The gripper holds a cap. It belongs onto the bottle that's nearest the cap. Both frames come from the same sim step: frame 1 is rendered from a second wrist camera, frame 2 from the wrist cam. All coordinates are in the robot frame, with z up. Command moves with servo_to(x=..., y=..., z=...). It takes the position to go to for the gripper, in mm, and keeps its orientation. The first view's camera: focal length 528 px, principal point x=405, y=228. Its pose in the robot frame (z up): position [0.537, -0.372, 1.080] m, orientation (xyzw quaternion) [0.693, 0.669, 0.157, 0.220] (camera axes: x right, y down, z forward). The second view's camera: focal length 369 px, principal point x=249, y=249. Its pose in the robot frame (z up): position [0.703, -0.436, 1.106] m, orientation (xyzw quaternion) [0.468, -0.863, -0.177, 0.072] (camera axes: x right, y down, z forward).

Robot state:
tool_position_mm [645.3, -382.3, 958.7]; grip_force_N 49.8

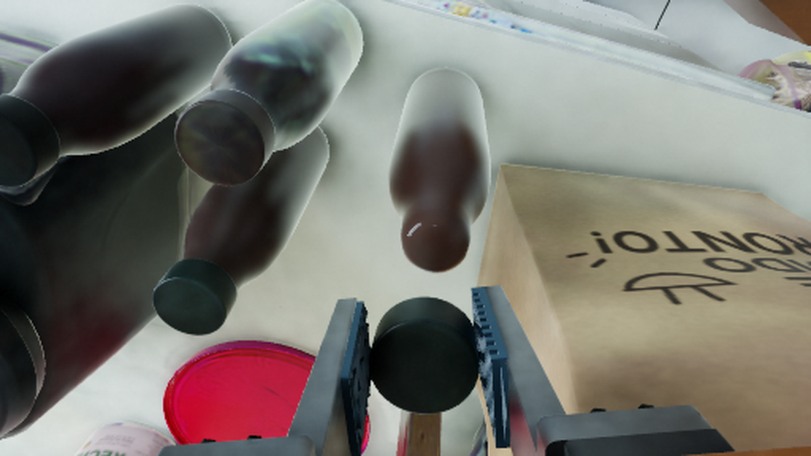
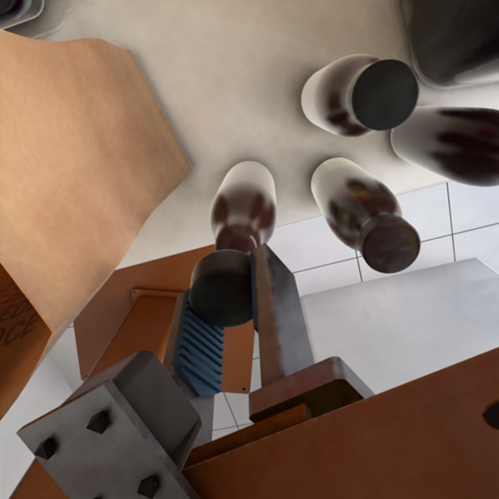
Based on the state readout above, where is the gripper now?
[645.3, -382.3, 958.7]
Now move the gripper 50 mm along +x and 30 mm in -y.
servo_to(x=695.3, y=-412.3, z=958.7)
